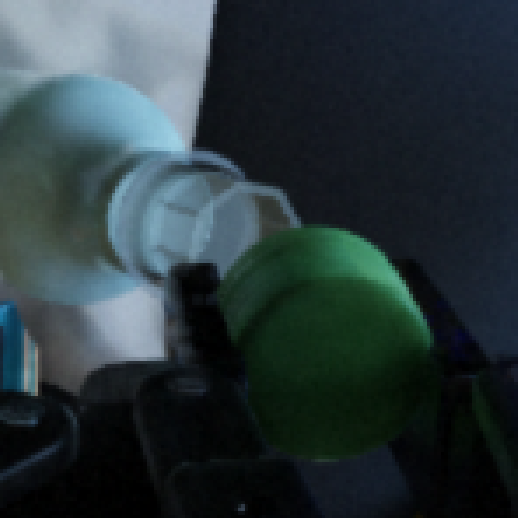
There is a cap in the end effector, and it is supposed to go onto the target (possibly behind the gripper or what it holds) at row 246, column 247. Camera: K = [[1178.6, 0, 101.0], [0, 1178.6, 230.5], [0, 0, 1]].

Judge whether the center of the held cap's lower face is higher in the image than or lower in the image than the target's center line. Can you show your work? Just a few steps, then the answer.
Leading end at [307, 316], target at [247, 246]
Gap along the axis ≈ 25.3 mm
Pushed straight on, it lands at [217, 280]
Its miss has a component of 41.9 px down in the image
Scale that way ≈ 6.49 px/mm
Offset = 41.9 / 6.49 = 6.5 mm
So: lower

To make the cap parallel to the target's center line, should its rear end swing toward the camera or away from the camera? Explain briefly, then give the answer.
Leading end at [307, 316]
10 mm back along its center line: [322, 347]
If it were straight, that would be at [351, 334]
The difference has a component of 18.2 px toward the camera
At about 6.46 px/mm, that's 18.2 / 6.46 = 2.8 mm
Its rear end leans asin(2.8 / 10) = 16° that way, so its leading end points away from the camera
So: away

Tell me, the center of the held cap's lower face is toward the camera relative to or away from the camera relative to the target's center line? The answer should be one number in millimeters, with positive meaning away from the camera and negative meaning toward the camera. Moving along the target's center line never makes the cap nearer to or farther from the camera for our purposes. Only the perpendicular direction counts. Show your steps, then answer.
Leading end at [307, 316], target at [247, 246]
Gap along the axis ≈ 25.3 mm
Pushed straight on, it lands at [217, 280]
Its miss has a component of 16.2 px toward the camera
Scale that way ≈ 5.58 px/mm
Offset = 16.2 / 5.58 = 2.9 mm
So: -2.9

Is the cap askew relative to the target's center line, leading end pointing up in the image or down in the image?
up

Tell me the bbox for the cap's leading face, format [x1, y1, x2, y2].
[211, 225, 403, 403]

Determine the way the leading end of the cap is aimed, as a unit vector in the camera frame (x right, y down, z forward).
[-0.02, -0.32, 0.95]

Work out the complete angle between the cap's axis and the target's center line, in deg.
24°
